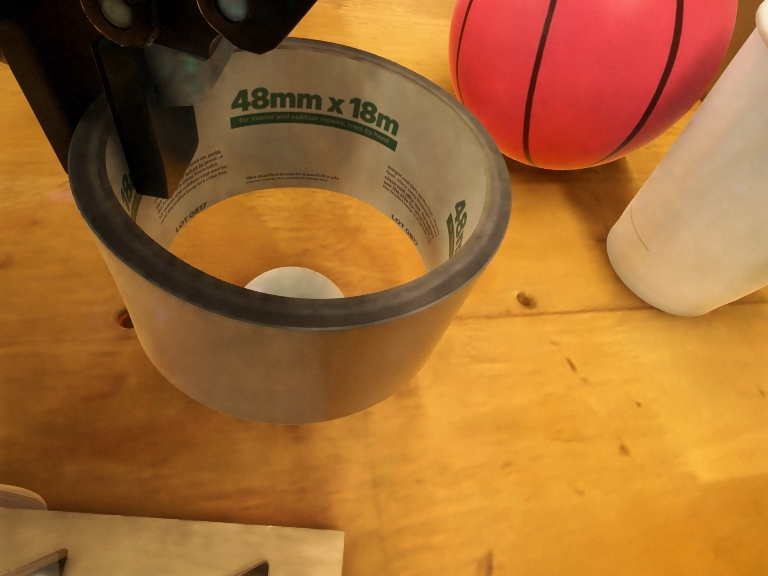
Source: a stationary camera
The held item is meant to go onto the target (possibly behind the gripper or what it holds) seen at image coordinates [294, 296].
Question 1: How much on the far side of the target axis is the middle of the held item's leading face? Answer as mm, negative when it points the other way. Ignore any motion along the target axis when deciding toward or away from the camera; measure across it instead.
4.7

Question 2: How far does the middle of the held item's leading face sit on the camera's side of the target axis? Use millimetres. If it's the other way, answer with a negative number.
-4.7

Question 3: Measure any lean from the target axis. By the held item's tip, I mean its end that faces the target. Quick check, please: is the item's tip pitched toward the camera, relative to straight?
Yes

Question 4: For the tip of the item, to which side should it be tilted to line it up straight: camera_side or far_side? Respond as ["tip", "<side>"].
["tip", "far_side"]
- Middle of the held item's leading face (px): [302, 279]
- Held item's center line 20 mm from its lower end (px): [307, 235]
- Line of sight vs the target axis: 30.9°
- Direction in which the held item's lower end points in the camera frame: [-0.20, 0.56, 0.80]
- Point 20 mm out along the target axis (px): [296, 257]
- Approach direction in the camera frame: [-0.19, 0.53, 0.83]
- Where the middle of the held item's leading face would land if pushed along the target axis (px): [302, 284]
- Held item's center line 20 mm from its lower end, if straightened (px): [306, 237]
